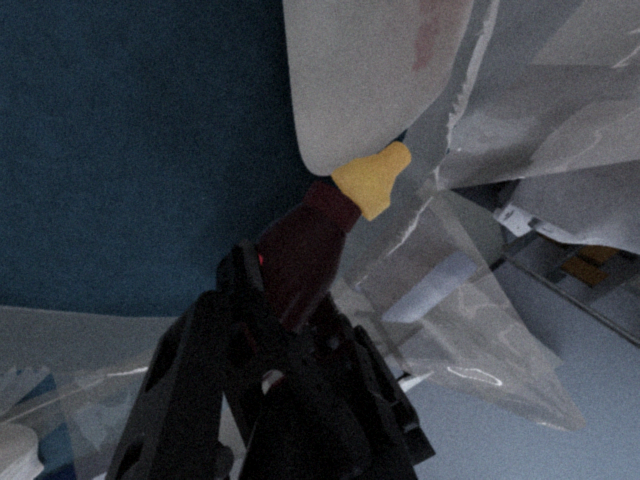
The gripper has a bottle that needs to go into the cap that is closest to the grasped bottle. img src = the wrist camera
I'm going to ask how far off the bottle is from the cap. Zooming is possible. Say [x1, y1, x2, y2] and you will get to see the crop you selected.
[150, 110, 400, 360]
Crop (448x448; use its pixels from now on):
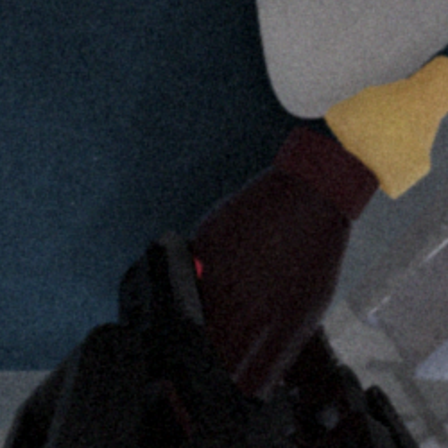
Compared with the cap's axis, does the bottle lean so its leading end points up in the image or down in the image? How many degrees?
15° up
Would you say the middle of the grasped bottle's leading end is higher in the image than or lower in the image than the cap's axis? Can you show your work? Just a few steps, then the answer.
Leading end at (336, 157), cap at (358, 156)
Gap along the axis ≈ 6.7 mm
Pushed straight in, it lands at (351, 144)
Its miss has a component of 13.1 px up in the image
Scale that way ≈ 2.72 px/mm
Offset = 13.1 / 2.72 = 4.8 mm
Answer: higher
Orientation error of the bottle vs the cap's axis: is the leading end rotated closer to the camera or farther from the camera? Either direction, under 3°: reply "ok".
farther
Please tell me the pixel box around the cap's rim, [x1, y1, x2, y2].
[324, 115, 391, 195]
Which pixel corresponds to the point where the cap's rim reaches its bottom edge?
(390, 195)
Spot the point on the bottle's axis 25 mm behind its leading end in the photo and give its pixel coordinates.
(298, 214)
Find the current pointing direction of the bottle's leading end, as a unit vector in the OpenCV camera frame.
[0.56, -0.83, -0.01]
